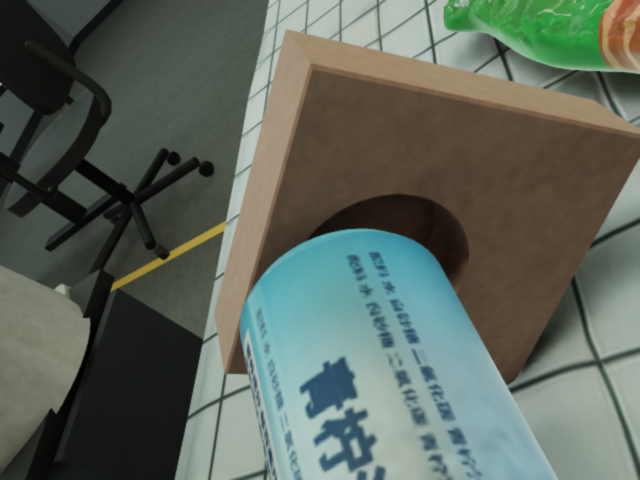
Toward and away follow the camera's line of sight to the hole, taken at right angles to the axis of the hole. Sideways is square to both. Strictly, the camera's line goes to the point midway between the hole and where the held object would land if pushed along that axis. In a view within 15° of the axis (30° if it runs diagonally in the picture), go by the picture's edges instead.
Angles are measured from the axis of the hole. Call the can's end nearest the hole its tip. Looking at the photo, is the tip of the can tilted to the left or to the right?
To the right.

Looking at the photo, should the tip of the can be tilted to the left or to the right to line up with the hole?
To the left.

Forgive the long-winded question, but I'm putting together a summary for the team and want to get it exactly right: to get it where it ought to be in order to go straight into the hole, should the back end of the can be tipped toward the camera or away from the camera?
Toward

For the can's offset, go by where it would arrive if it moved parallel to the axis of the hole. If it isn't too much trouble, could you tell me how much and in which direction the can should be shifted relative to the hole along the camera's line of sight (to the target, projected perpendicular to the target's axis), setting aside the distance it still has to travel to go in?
13.9 mm away from the camera

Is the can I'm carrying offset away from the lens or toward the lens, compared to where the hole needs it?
It's offset toward the lens.

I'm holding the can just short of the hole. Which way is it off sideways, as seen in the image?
Left.
